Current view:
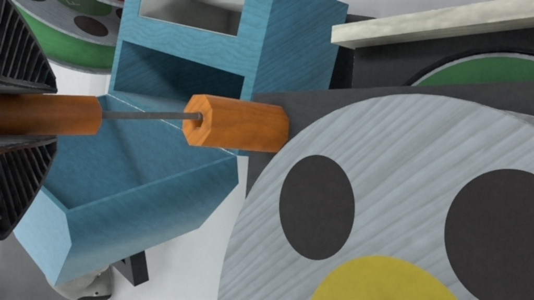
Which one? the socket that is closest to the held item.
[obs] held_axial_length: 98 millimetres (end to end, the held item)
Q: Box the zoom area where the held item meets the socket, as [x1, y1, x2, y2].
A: [150, 70, 250, 170]
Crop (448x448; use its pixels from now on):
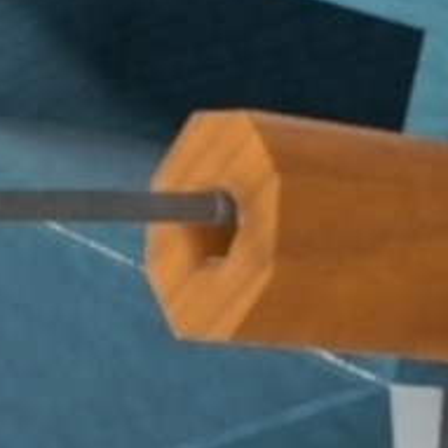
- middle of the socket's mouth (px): (208, 225)
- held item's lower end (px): (233, 207)
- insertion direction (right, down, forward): [0.75, 0.07, 0.66]
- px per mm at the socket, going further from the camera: 5.9
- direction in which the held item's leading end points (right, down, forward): [0.75, -0.03, 0.66]
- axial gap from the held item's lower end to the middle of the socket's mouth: 1 mm
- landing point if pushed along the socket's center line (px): (242, 208)
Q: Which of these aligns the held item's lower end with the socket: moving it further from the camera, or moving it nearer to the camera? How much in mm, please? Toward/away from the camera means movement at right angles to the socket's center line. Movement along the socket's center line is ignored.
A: further, 5 mm
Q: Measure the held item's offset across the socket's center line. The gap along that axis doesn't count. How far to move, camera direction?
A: 5 mm away from the camera.
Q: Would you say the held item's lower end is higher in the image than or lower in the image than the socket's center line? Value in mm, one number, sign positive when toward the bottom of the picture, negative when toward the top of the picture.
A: -2
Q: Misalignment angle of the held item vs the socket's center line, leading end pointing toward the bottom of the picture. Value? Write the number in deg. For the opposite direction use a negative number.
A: -6
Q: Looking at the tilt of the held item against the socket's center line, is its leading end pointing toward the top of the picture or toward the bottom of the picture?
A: up
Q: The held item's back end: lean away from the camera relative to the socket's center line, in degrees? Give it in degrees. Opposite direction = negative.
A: -1
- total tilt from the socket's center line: 6 degrees
